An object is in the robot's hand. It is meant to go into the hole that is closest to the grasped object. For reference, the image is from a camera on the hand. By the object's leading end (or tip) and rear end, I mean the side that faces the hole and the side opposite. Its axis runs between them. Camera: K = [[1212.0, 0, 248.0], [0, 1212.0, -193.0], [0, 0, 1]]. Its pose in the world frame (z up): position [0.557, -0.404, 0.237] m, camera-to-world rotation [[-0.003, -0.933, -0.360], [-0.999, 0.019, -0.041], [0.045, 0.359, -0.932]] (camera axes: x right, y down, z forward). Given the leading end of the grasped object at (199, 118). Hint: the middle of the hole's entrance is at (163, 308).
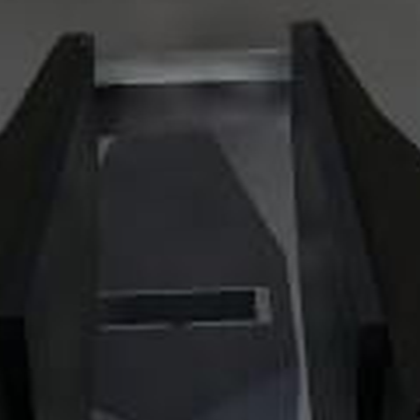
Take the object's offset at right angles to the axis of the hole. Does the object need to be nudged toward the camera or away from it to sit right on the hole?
Away from it
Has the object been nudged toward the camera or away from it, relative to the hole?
Toward it
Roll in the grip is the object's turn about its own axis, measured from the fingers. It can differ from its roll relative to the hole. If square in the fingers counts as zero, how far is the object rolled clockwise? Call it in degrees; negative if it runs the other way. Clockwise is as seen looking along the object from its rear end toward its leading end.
0
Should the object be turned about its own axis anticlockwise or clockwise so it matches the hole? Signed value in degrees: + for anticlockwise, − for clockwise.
1
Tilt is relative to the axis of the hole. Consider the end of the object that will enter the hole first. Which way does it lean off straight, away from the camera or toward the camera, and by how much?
Away from the camera, 14°
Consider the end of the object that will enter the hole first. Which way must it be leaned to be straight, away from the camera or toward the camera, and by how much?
Toward the camera, 14°
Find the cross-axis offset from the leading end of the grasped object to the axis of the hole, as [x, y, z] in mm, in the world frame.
[0.1, 6.1, -4.7]
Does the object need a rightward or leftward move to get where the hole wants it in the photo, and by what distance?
Leftward, 6 mm
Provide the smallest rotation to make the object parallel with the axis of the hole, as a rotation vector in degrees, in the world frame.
[0, 14, -1]
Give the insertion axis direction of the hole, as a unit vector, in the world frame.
[-1.00, 0.01, 0.00]
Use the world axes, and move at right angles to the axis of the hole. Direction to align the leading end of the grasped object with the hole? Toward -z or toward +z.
-z
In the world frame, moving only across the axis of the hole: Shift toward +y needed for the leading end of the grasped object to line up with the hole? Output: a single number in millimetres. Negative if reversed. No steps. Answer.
6
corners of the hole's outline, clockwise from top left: (71, 296), (255, 289), (258, 320), (67, 328)
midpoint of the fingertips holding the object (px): (198, 104)
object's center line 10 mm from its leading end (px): (198, 72)
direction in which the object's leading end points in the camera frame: [-0.01, 0.82, 0.57]
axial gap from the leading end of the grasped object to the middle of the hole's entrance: 41 mm
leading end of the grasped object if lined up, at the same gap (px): (159, 100)
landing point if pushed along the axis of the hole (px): (200, 329)
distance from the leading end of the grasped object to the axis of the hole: 8 mm
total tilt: 14 degrees
